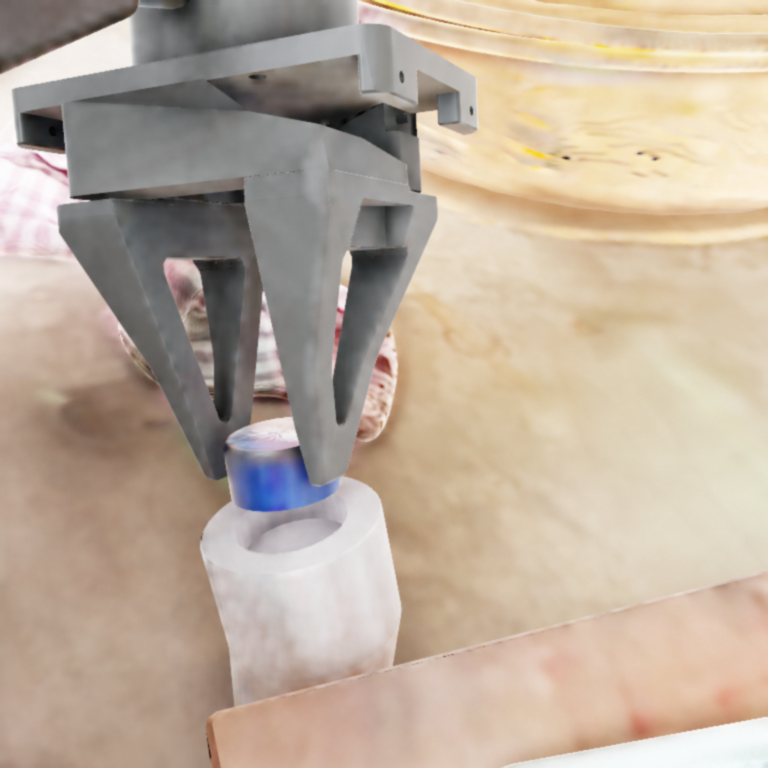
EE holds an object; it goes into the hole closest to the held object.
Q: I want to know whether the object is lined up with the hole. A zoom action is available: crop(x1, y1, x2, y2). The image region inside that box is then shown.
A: crop(150, 350, 390, 590)
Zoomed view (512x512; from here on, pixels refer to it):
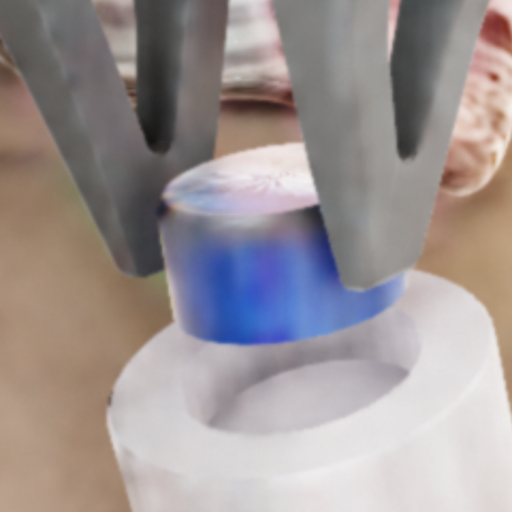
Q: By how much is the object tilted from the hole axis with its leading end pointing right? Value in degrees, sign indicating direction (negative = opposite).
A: -4.3
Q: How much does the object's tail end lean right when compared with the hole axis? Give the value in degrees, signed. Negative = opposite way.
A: +4.3
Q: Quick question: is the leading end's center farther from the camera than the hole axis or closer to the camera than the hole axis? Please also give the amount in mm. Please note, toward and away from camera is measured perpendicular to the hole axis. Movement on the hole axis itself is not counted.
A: 6.0 mm farther
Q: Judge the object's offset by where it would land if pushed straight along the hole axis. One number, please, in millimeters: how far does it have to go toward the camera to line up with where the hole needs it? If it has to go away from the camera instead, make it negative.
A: +6.0 mm
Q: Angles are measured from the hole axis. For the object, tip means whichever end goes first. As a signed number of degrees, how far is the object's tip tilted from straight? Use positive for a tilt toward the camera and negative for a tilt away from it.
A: +6.8°
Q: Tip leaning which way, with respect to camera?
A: Toward the camera.
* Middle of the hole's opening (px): [300, 362]
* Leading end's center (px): [291, 296]
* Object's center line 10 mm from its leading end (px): [280, 222]
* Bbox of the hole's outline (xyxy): [178, 298, 421, 434]
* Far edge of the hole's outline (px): [286, 305]
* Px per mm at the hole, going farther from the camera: 4.0
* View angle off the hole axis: 60.1°
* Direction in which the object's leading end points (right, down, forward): [0.12, 0.96, 0.26]
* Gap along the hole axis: 6.3 mm
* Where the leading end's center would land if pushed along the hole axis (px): [301, 338]
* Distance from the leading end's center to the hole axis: 6.1 mm
